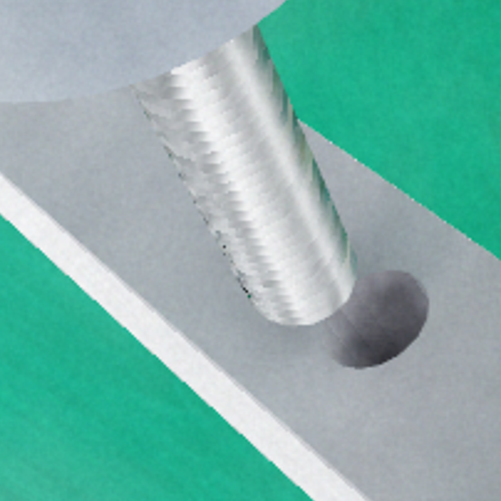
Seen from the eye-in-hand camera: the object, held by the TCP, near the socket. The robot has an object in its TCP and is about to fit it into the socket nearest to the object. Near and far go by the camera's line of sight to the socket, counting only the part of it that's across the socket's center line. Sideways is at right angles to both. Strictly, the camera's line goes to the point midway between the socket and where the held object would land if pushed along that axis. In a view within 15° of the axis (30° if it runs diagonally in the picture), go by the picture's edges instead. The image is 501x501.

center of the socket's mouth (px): [375, 318]
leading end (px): [299, 271]
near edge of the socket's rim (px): [402, 353]
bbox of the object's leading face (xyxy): [243, 217, 356, 325]
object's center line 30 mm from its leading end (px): [203, 75]
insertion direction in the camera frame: [0.45, 0.62, 0.64]
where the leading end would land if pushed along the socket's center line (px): [371, 362]
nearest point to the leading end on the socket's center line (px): [305, 226]
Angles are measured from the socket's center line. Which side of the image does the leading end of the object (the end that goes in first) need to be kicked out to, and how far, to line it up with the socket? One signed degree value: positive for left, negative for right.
-5°
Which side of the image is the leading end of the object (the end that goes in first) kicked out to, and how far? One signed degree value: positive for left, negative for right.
5°
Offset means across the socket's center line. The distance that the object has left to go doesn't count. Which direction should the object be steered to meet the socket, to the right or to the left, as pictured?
It should be steered to the right.
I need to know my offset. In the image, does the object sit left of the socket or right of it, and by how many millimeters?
Left of it, 2.2 mm
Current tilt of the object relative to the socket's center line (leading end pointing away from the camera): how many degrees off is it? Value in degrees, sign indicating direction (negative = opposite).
22
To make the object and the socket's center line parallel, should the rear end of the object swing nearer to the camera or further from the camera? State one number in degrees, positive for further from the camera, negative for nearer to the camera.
22
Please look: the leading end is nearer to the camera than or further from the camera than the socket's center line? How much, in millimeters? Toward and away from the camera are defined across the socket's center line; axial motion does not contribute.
nearer, 3.2 mm
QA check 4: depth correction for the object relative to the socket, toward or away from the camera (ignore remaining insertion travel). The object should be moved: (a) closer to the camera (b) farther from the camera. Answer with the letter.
b
